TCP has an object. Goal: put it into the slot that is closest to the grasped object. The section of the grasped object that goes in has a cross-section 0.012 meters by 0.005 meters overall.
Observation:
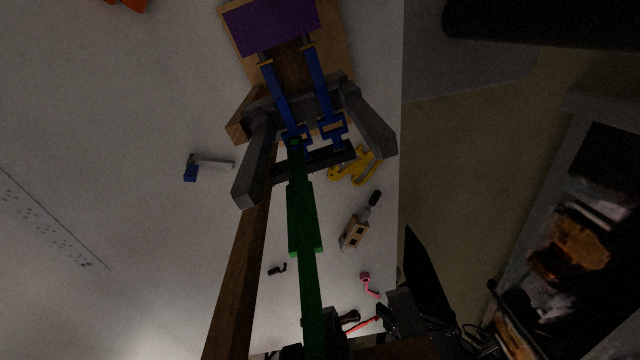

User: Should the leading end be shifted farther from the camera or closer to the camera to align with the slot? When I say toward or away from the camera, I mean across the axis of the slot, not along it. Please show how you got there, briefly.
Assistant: Leading end at [294, 136], slot at [297, 140]
Gap along the axis ≈ 1.5 mm
Pushed straight in, it lands at [294, 136]
Its miss has a component of 3.8 px closer to the camera
Scale that way ≈ 1.18 px/mm
Offset = 3.8 / 1.18 = 3.2 mm
Answer: farther

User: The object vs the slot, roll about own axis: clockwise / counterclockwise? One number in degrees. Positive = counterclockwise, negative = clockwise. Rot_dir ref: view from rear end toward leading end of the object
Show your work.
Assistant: Across its leading end, its midline runs from [287, 137] to [300, 135]
Matched to the slot, that would run from [288, 139] to [300, 134]
So it's rolled about 11° clockwise
Answer: -11

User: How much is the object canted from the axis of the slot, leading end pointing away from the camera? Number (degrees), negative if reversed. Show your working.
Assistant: Leading end at [294, 136]
50 mm back along its center line: [298, 178]
If it were straight, that would be at [293, 169]
The difference has a component of 10.3 px farther from the camera
At about 1.38 px/mm, that's 10.3 / 1.38 = 7.5 mm
Its rear end leans asin(7.5 / 50) = 9° that way, so its leading end points closer to the camera
Answer: -9

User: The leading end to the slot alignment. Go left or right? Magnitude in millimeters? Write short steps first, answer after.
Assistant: Leading end at [294, 136], slot at [297, 140]
Gap along the axis ≈ 1.5 mm
Pushed straight in, it lands at [294, 136]
Its miss has a component of 3.1 px left
Scale that way ≈ 1.26 px/mm
Offset = 3.1 / 1.26 = 2.5 mm
Answer: right, 2.5 mm

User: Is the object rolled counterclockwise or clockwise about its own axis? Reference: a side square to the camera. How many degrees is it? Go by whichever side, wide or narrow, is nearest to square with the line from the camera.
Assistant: counterclockwise, 5°

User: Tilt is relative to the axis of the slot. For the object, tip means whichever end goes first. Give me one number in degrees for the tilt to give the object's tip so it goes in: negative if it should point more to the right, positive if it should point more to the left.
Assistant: -3°

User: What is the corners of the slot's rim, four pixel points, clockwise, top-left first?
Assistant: [285, 139], [306, 132], [309, 140], [288, 147]

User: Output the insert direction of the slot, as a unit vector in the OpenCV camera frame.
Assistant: [-0.09, -0.55, 0.83]

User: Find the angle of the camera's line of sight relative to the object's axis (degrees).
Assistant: 32°

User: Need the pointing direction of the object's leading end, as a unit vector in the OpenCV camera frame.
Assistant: [-0.14, -0.66, 0.74]

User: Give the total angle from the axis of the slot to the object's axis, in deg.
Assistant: 9°
